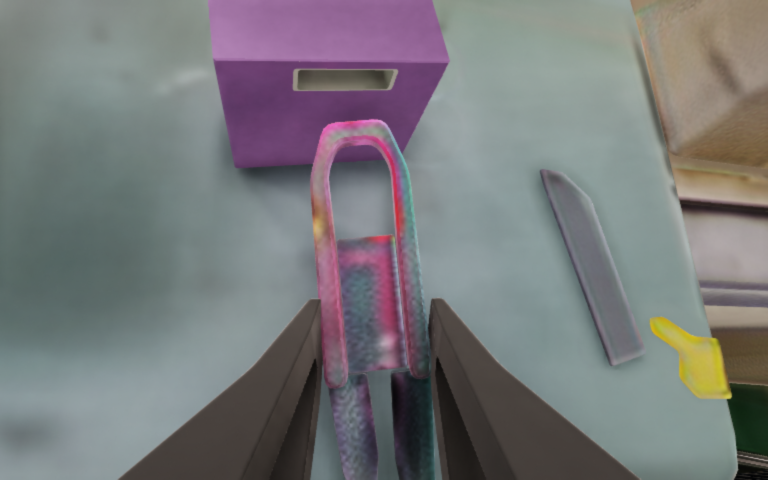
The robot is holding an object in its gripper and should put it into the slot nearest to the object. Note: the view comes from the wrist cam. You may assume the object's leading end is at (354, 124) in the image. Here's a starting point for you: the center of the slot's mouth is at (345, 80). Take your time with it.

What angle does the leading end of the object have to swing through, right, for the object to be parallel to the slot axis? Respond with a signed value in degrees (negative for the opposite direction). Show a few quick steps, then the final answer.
Leading end at (354, 124)
50 mm back along its center line: (372, 311)
If it were straight, that would be at (391, 309)
The difference has a component of 20.2 px left
At about 4.05 px/mm, that's 20.2 / 4.05 = 5.0 mm
Its rear end leans asin(5.0 / 50) = 6° that way, so its leading end points right
Answer: -6

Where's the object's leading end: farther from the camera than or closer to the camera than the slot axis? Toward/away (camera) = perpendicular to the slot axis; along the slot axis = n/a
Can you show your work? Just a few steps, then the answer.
Leading end at (354, 124), slot at (345, 80)
Gap along the axis ≈ 18.8 mm
Pushed straight in, it lands at (343, 66)
Its miss has a component of 13.4 px closer to the camera
Scale that way ≈ 2.4 px/mm
Offset = 13.4 / 2.4 = 5.6 mm
Answer: closer

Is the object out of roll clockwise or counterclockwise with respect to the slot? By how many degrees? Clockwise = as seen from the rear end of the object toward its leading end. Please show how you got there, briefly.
Across its leading end, its midline runs from (323, 126) to (385, 121)
Matched to the slot, that would run from (323, 124) to (384, 123)
So it's rolled about 13° counterclockwise
Answer: 13° counterclockwise

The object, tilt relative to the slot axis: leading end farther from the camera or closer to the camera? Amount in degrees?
16° closer

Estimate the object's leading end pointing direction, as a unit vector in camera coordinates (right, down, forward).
[-0.10, -0.99, 0.03]

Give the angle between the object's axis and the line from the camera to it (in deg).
73
